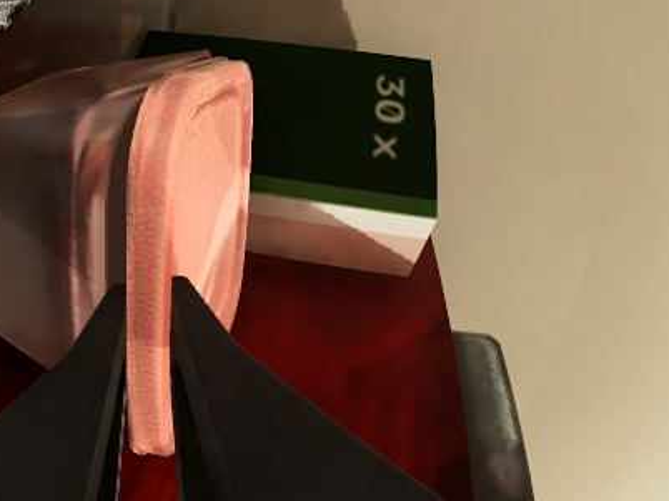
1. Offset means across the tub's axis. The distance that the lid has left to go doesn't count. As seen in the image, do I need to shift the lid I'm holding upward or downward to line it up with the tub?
upward

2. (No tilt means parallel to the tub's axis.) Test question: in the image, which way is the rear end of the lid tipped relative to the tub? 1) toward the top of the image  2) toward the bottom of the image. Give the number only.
1

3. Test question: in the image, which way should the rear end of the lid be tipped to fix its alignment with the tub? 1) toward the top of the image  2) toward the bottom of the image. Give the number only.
2

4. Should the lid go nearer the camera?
No

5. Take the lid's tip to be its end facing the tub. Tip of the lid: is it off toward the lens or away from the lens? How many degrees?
Away from the lens, 2°
